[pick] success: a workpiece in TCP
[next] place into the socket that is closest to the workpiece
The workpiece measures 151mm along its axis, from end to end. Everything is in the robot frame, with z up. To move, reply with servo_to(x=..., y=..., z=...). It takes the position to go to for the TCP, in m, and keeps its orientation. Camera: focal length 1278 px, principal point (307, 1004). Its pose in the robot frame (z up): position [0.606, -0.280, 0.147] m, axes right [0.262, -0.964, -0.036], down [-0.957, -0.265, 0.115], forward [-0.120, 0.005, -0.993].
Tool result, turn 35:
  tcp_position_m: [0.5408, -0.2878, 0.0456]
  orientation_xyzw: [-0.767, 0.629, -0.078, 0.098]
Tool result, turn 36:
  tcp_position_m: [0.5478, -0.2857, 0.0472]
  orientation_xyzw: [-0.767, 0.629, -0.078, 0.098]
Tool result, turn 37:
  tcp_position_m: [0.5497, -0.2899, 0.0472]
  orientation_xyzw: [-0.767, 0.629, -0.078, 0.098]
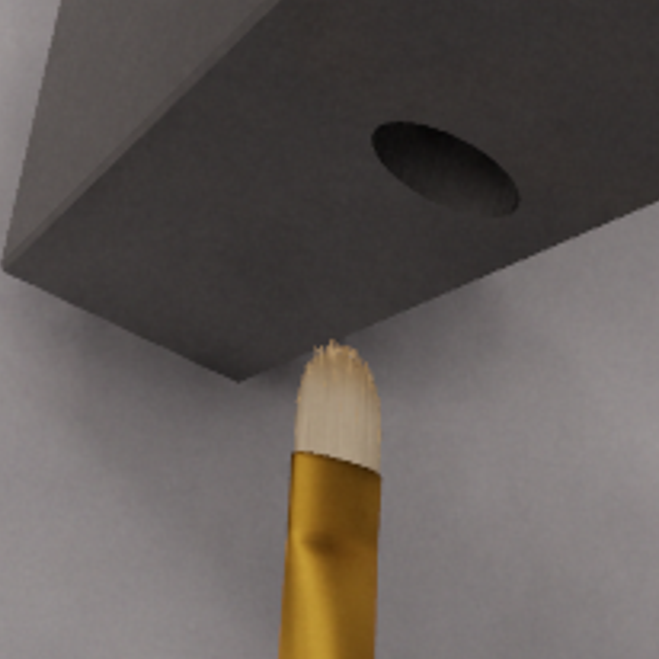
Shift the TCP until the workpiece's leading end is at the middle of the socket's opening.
servo_to(x=0.5628, y=-0.2935, z=0.0452)
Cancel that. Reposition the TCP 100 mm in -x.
servo_to(x=0.4497, y=-0.2899, z=0.0472)
